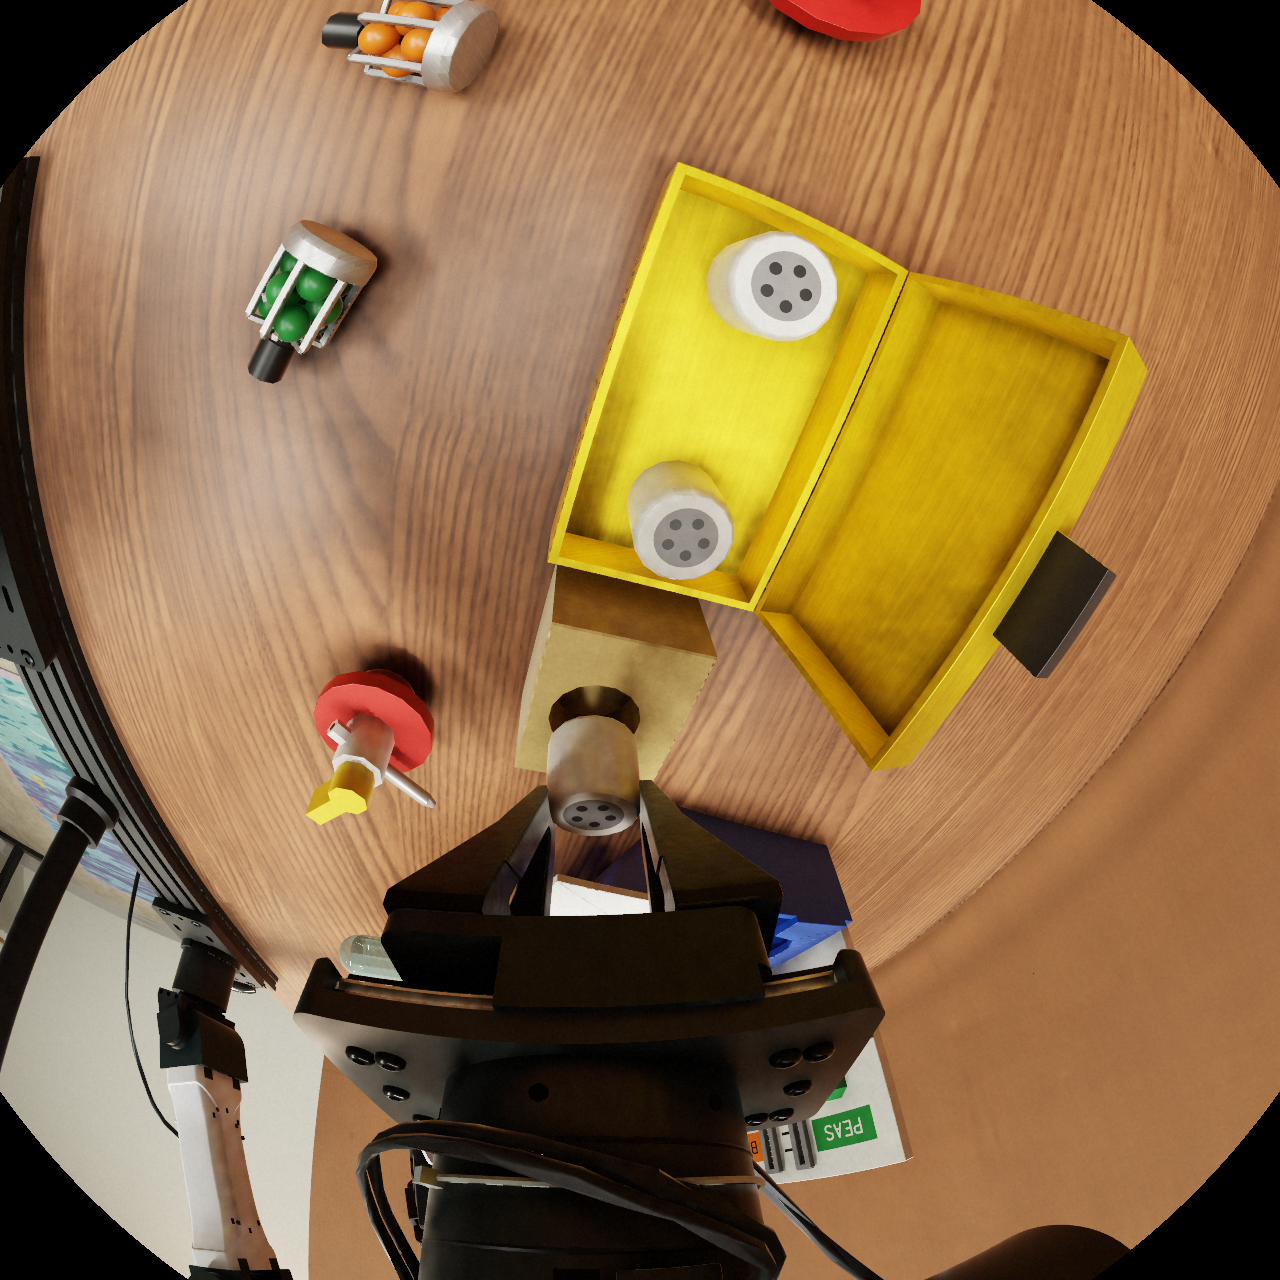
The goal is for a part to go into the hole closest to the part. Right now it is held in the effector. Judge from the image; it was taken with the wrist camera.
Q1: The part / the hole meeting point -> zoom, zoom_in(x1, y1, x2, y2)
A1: zoom_in(480, 650, 700, 870)
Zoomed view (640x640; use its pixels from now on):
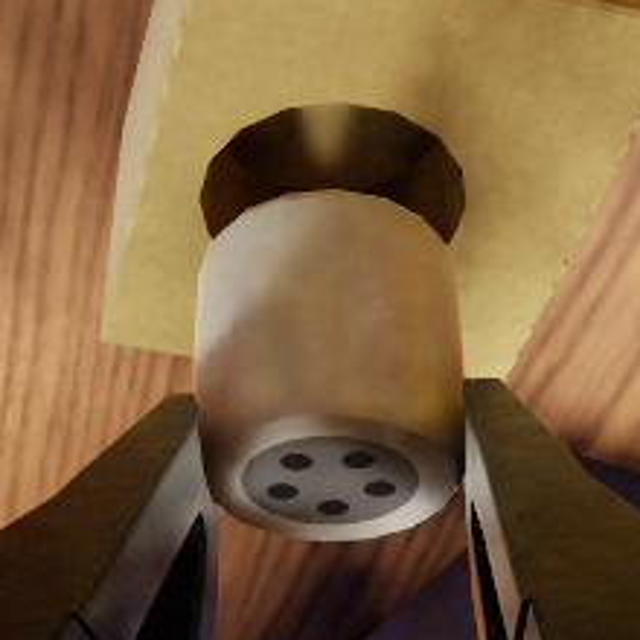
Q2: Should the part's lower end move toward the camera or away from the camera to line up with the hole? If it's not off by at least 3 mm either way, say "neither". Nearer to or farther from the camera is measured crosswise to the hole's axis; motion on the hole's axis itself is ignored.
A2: Toward
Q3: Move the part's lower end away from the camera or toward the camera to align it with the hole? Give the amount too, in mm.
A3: Toward, 7.2 mm
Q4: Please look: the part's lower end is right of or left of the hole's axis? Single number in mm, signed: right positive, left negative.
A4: -0.7
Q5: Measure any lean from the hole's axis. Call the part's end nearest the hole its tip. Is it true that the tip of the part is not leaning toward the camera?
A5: No
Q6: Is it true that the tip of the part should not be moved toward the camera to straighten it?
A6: Yes
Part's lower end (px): (329, 264)
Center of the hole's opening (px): (333, 203)
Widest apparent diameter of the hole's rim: 268 px
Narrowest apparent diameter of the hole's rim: 189 px
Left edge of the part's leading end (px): (205, 265)
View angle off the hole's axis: 44°
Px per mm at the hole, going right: 8.6
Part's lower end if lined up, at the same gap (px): (334, 221)
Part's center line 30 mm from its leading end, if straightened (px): (336, 469)
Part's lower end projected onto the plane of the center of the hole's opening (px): (328, 246)
